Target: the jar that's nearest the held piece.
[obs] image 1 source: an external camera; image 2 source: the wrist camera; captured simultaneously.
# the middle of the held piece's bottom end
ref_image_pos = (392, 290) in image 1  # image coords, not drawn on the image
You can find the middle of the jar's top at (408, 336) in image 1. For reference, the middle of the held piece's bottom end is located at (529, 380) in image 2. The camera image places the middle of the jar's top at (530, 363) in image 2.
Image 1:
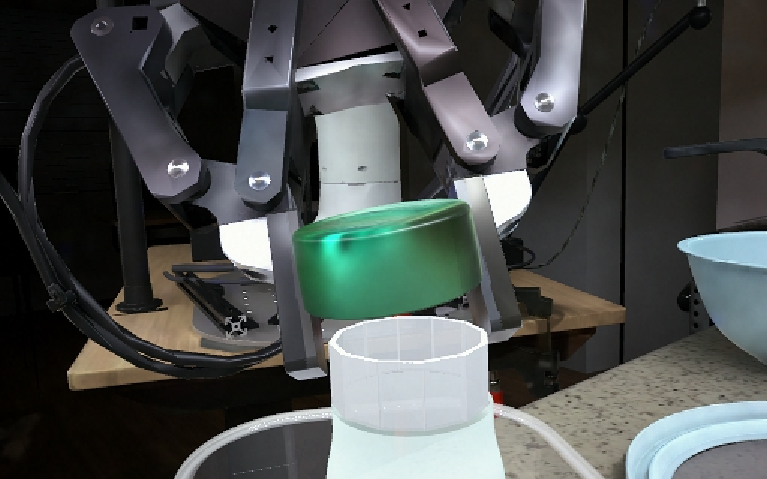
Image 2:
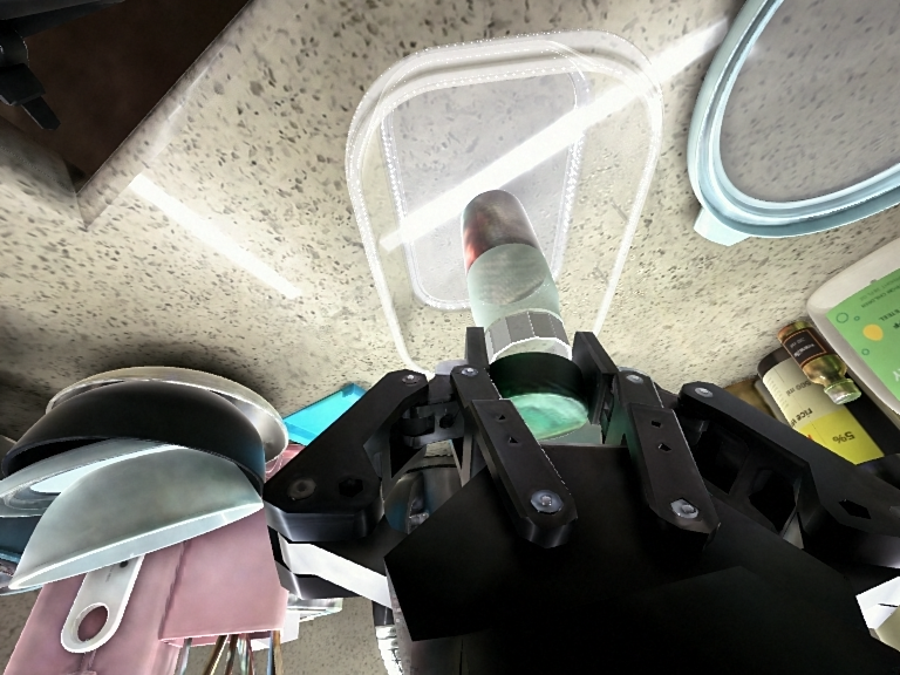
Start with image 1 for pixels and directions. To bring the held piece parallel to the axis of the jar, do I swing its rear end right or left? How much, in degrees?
8° right
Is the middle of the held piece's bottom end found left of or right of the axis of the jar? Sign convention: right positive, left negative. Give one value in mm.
-3.2
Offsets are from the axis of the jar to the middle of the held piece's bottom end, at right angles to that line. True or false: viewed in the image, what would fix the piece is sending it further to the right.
True
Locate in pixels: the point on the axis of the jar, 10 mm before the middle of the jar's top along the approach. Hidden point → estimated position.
(407, 293)
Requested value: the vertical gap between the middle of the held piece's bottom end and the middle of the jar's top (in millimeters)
10.4
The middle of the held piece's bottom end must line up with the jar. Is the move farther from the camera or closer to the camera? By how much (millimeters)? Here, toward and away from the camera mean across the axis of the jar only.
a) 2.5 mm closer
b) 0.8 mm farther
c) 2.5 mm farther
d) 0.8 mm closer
a
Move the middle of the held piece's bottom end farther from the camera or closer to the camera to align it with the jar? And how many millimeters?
2.5 mm closer
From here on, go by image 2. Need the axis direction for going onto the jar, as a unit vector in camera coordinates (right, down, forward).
[-0.10, -0.77, 0.63]
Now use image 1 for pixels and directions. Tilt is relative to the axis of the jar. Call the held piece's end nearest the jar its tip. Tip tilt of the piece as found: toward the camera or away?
As found, the tip is tilted 2° away from the camera.
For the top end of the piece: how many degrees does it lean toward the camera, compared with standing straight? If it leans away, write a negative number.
+2°
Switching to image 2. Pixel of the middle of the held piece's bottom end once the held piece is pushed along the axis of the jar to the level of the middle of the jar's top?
(524, 360)
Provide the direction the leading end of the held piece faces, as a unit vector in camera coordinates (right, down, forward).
[0.04, -0.79, 0.61]
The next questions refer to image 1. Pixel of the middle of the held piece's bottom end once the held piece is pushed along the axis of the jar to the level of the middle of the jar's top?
(394, 334)
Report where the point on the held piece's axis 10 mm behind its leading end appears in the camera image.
(385, 247)
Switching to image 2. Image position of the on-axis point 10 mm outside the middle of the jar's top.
(535, 383)
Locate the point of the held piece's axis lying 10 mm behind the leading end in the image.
(531, 402)
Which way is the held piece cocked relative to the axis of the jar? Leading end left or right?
Right
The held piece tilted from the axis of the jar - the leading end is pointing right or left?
Right
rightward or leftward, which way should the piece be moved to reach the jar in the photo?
rightward
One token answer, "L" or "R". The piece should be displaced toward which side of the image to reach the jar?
R
